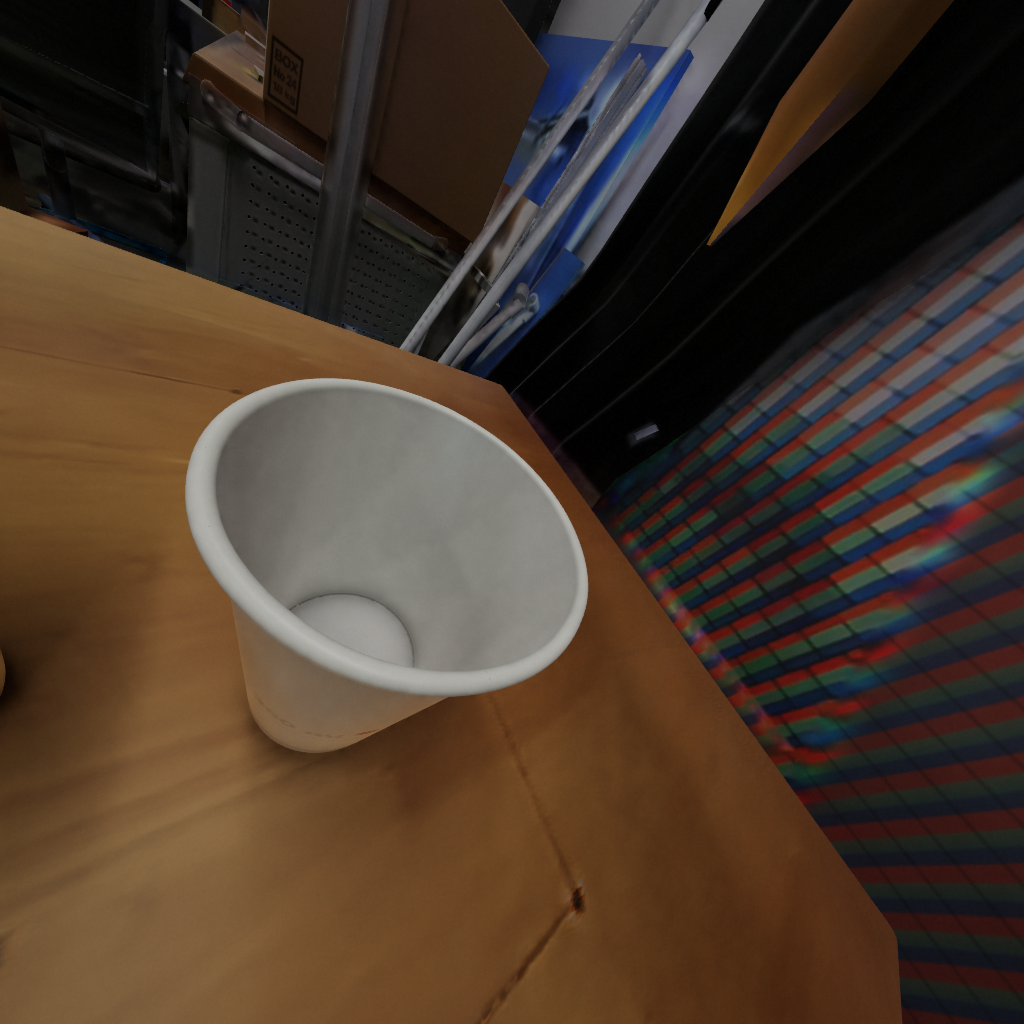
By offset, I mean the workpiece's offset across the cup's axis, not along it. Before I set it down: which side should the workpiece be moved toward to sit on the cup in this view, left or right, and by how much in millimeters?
Left, 13.5 millimeters
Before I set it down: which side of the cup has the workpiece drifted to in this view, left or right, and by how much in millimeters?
Right, 13.5 millimeters
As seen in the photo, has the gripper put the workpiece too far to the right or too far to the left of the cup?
It has put it too far to the right.
